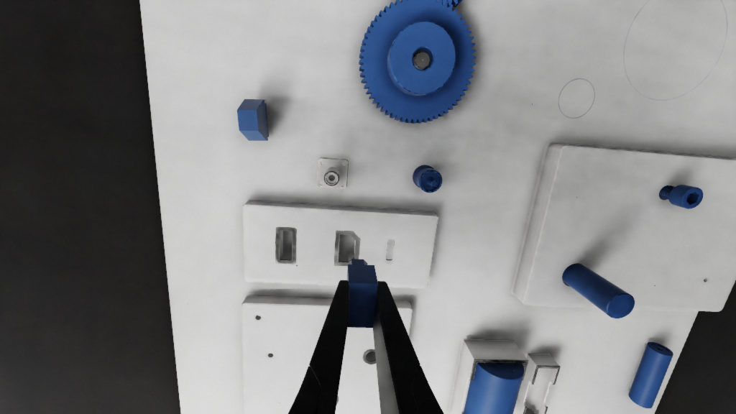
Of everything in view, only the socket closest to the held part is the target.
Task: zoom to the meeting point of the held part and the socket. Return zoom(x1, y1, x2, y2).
zoom(300, 190, 420, 310)
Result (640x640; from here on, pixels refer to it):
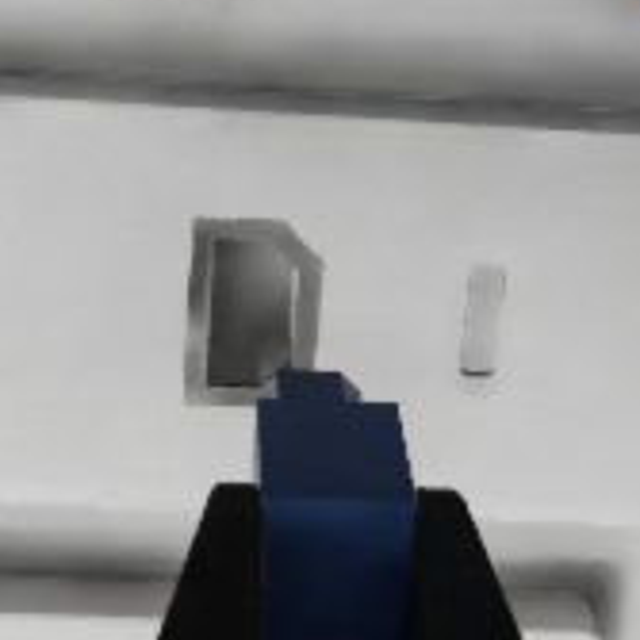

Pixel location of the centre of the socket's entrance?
(252, 315)

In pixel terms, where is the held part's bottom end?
(313, 452)

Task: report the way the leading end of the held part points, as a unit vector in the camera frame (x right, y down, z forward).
[-0.08, -0.28, 0.96]

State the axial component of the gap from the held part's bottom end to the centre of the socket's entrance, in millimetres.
38.7

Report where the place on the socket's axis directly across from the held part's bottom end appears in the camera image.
(256, 483)

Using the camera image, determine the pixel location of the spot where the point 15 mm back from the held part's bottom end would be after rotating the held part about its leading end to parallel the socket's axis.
(320, 538)

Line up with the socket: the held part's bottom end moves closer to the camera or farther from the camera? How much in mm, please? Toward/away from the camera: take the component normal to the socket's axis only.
2.8 mm farther

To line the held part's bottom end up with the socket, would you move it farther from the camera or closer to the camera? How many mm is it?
2.8 mm farther

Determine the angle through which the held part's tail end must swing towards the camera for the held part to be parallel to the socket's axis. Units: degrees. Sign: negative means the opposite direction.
0
